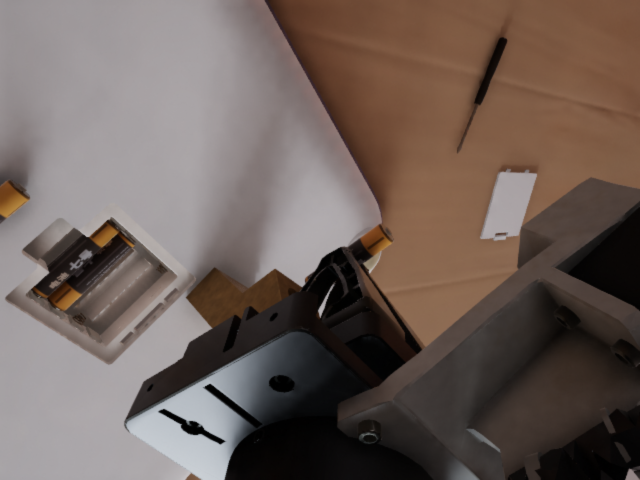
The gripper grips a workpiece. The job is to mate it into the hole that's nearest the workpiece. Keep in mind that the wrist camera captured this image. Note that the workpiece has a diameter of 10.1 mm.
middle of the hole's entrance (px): [295, 297]
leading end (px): [311, 287]
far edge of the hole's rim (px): [299, 295]
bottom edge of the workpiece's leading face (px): [317, 296]
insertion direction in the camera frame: [-0.76, 0.58, 0.29]
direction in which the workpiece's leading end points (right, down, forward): [-0.76, 0.57, 0.30]
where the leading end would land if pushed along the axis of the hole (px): [298, 296]

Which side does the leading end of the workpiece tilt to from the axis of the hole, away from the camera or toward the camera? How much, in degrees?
0 deg

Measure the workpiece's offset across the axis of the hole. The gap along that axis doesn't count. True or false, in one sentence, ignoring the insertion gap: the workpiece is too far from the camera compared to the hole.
True, it is too far from the camera.

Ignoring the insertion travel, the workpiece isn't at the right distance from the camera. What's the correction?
Bring it closer to the camera.
